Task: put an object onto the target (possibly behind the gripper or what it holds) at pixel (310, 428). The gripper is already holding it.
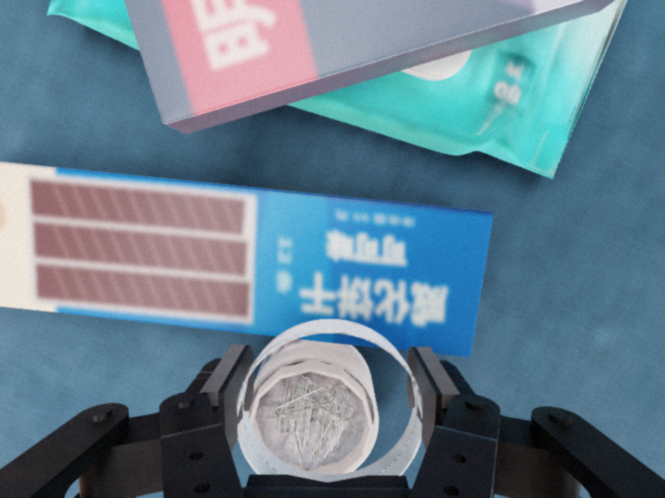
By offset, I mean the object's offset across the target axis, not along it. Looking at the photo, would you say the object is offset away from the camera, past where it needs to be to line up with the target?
No
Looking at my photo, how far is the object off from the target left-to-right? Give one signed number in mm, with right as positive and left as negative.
+6.5 mm
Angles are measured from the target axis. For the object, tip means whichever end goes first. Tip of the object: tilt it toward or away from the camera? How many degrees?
Away, 2.0°
